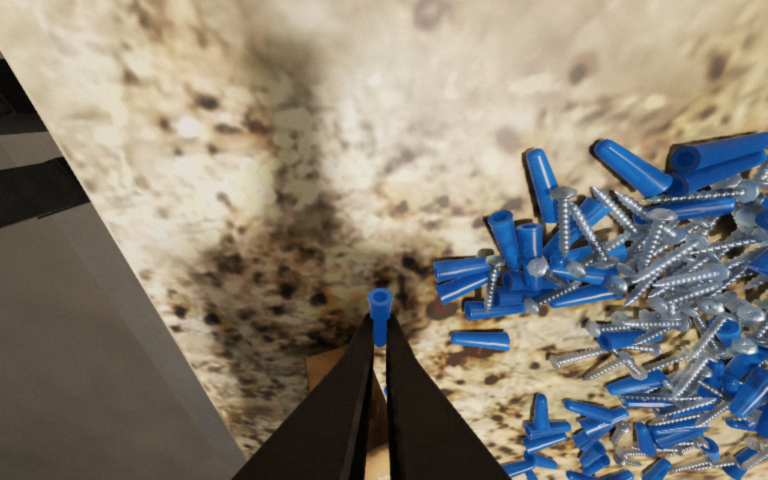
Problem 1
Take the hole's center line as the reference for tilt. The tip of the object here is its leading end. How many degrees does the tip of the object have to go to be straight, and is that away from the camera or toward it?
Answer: 5°, toward the camera
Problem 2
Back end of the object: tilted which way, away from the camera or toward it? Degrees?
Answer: Toward the camera, 5°
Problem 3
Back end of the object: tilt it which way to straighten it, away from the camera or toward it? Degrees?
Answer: Away from the camera, 5°
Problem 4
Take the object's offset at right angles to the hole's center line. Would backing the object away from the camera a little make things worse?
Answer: Yes
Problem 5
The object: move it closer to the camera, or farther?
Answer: Closer
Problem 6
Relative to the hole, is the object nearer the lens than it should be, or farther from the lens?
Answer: Farther
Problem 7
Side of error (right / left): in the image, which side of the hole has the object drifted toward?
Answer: Right
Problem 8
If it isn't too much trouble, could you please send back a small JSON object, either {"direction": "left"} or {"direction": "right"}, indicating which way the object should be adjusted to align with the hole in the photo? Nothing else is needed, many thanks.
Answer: {"direction": "left"}
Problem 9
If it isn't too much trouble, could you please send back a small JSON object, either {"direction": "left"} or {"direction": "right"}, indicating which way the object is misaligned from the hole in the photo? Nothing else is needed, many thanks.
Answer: {"direction": "right"}
